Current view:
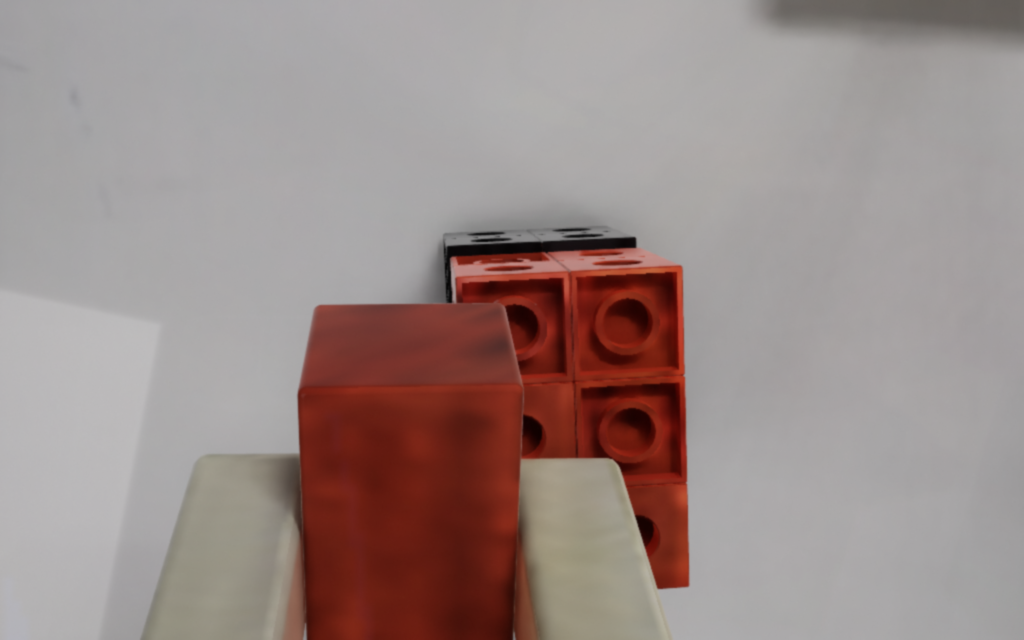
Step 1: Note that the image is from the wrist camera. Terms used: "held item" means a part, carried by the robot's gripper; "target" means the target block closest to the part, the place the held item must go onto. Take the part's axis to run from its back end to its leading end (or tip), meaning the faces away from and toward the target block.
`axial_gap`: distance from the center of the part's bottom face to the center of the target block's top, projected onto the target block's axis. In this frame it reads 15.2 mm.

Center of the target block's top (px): [575, 436]
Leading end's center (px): [409, 480]
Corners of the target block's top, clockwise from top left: [453, 275], [684, 263], [691, 589], [469, 604]
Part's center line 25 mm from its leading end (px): [410, 572]
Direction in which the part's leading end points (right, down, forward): [-0.09, -0.38, 0.92]
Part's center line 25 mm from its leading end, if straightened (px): [407, 531]
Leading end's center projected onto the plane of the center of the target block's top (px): [410, 455]
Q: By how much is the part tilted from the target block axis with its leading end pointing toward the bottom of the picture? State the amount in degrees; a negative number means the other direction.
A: -13.9
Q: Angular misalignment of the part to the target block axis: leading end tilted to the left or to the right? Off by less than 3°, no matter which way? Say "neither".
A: neither
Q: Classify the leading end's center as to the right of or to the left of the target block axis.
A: Left
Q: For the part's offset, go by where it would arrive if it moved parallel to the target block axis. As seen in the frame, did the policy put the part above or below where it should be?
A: Below
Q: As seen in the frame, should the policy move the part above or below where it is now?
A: Above
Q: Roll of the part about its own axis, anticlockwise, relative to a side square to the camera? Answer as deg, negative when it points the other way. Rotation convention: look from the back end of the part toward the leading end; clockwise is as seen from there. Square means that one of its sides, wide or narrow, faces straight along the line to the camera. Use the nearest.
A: -0.8
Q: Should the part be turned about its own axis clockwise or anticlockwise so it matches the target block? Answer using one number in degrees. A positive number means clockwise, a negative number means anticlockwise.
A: -3.3
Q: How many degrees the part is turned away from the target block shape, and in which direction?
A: 3.3° clockwise
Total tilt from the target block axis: 14.0°
